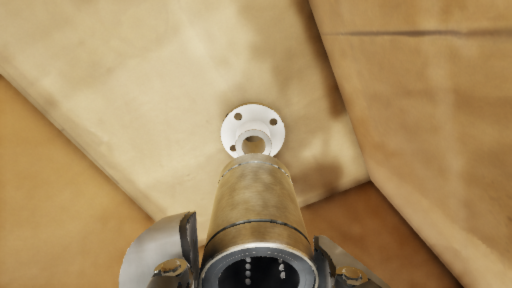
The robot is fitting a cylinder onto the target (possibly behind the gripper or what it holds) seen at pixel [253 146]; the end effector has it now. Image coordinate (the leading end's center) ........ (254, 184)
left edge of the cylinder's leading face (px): (218, 186)
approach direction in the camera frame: [-0.04, -0.45, 0.89]
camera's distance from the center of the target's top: 16.9 cm
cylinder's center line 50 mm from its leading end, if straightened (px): (257, 245)
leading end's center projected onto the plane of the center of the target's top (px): (253, 166)
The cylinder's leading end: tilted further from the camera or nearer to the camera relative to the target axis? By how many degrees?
0 deg
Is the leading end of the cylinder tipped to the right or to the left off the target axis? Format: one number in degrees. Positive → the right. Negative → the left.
0
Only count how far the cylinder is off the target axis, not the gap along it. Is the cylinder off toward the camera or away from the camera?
away from the camera
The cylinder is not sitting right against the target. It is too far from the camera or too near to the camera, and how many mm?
Too far from the camera, by 18 mm.
